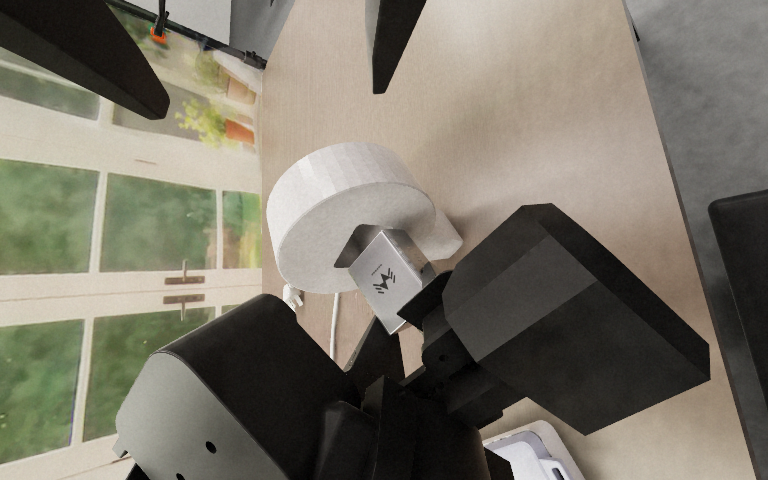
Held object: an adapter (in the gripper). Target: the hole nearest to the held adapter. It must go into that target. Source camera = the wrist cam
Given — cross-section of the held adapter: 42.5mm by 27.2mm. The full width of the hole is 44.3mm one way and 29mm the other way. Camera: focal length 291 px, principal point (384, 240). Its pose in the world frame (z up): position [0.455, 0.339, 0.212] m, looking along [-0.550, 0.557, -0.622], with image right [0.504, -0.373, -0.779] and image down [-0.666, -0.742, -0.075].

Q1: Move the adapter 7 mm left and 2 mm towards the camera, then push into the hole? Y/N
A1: No. Swing the adapter's tail end 10° left and 10° towards the camera, pivoting on its leading end. Turn it 12° counterclockwise, as seen from its tail end. Then make that move, and guide it straight in.
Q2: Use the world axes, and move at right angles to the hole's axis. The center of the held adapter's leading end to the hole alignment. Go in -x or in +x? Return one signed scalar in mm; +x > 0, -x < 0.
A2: -4
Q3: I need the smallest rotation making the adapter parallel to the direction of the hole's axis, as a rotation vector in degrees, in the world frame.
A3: [-14, 0, 0]
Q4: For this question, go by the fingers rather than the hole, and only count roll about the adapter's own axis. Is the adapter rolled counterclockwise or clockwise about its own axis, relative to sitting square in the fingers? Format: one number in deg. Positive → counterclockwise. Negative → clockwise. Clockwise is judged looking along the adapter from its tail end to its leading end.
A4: 1
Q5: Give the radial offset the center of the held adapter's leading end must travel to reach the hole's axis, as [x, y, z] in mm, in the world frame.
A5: [-4.1, 0.0, 6.4]
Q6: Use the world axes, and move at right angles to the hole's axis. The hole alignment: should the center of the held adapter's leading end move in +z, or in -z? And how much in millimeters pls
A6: +z, 6 mm
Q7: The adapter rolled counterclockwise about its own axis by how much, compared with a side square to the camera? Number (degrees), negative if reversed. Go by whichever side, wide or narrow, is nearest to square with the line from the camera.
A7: 30
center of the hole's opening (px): (362, 247)
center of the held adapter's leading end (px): (375, 249)
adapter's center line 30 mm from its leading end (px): (400, 285)
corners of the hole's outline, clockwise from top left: (358, 223), (395, 226), (366, 267), (331, 268)
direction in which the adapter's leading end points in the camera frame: [-0.55, -0.74, 0.39]
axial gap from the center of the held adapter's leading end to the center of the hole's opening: 5 mm
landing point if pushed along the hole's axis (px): (373, 244)
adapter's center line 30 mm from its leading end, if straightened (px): (392, 286)
